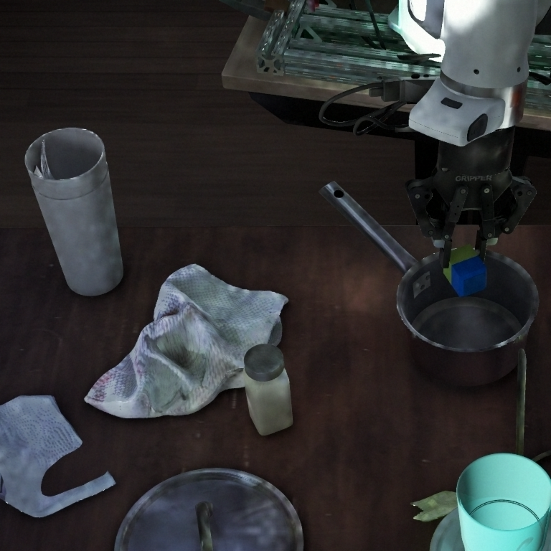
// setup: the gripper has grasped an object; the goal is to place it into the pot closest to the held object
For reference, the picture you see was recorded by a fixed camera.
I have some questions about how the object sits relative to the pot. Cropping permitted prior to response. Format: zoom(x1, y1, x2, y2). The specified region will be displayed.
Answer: zoom(301, 150, 551, 400)
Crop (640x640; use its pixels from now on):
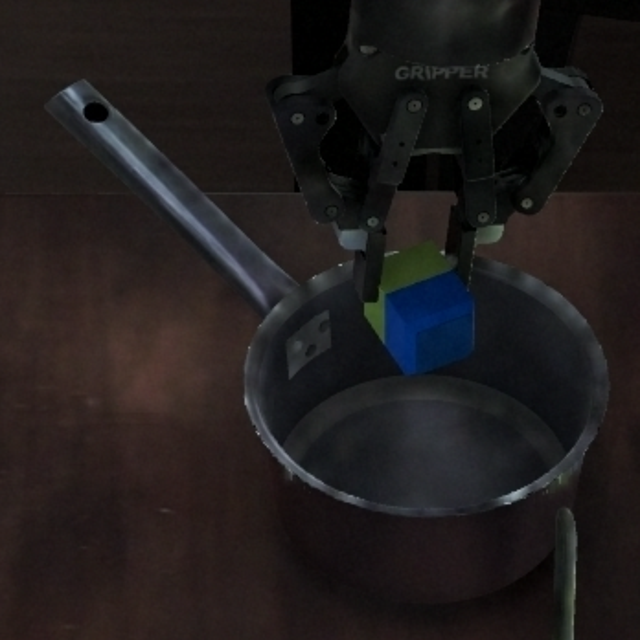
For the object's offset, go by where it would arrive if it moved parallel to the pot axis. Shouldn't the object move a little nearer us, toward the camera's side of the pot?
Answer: Yes
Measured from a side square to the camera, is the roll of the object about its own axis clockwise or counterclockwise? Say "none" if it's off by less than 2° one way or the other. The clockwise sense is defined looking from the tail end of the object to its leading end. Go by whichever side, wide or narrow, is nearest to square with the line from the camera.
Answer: counterclockwise
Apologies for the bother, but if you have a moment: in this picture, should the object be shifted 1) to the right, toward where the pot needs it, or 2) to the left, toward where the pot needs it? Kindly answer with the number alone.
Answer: 1
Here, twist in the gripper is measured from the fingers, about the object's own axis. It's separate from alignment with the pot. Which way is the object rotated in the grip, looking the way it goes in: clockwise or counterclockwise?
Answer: counterclockwise
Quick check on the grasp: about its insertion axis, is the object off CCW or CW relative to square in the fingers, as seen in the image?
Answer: CCW
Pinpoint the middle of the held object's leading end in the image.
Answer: (419,334)
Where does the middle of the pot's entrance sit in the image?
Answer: (424,378)
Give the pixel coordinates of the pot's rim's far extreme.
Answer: (427,256)
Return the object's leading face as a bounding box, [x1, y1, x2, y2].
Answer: [364, 290, 475, 378]
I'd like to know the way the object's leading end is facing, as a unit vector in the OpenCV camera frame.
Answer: [0.09, 0.67, 0.73]
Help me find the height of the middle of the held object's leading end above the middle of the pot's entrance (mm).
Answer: 19.3 mm
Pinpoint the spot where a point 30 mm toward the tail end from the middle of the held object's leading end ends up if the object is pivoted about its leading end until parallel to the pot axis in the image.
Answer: (420,285)
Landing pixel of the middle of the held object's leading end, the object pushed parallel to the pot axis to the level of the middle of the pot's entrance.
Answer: (418,365)
